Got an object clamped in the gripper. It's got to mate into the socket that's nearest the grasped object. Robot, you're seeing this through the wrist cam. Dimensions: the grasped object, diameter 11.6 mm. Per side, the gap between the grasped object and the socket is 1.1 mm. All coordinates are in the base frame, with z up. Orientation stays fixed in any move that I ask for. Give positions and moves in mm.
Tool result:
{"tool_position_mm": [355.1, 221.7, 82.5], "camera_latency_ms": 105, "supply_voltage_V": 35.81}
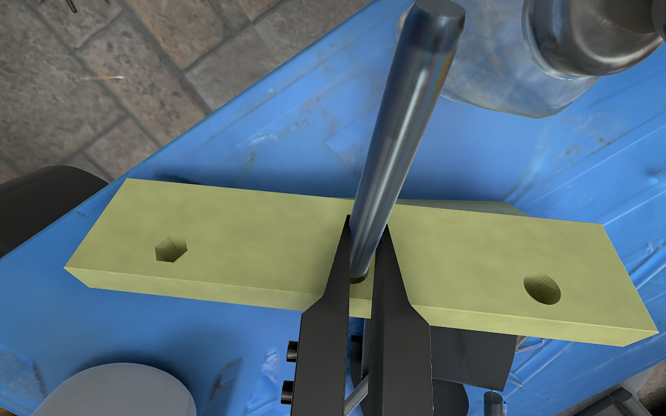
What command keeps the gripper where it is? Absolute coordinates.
[355.1, 221.7, 82.5]
